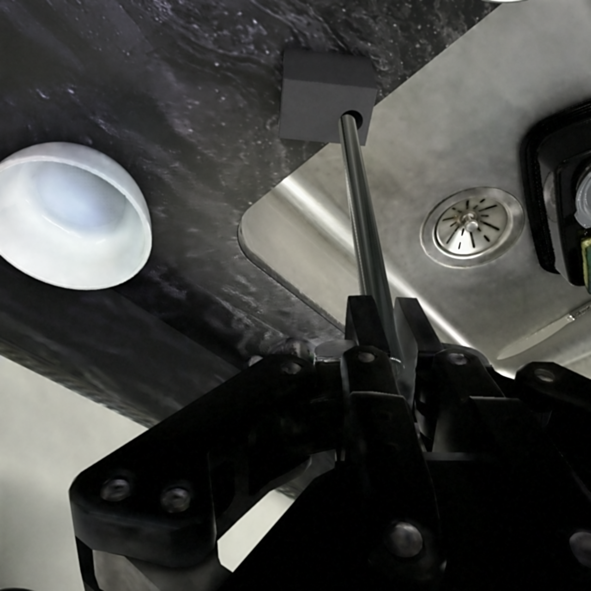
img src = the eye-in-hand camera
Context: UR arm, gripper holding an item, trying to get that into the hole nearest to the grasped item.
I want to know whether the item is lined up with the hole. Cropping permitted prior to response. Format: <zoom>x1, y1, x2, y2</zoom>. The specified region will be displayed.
<zoom>300, 90, 400, 190</zoom>
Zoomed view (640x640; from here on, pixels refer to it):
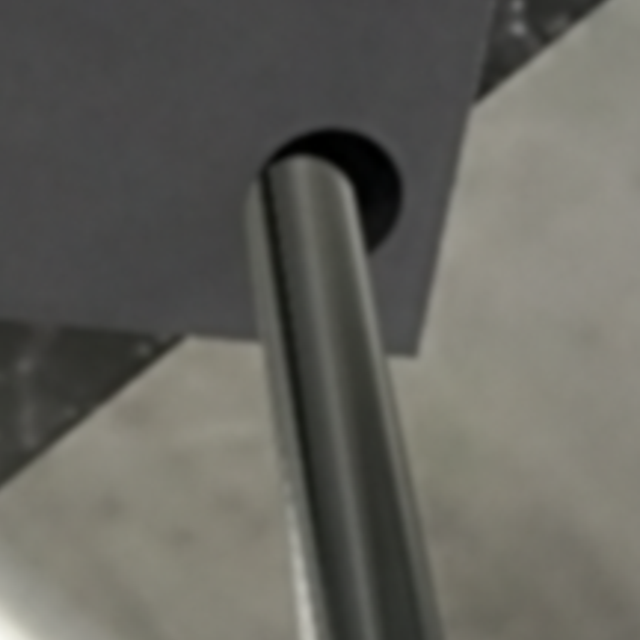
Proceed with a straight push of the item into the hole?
No. Tilt the item's back end 8.2° further from the camera, pivoting on its leading end. Shift the item 0.3 cm to the right and 0.3 cm further from the camera. Then slide it straight in.
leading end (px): (299, 211)
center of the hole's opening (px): (327, 199)
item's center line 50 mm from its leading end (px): (333, 416)
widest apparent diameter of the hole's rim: 154 px
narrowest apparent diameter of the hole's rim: 138 px
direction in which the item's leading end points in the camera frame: [0.02, -0.59, 0.81]
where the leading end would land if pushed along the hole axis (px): (295, 179)
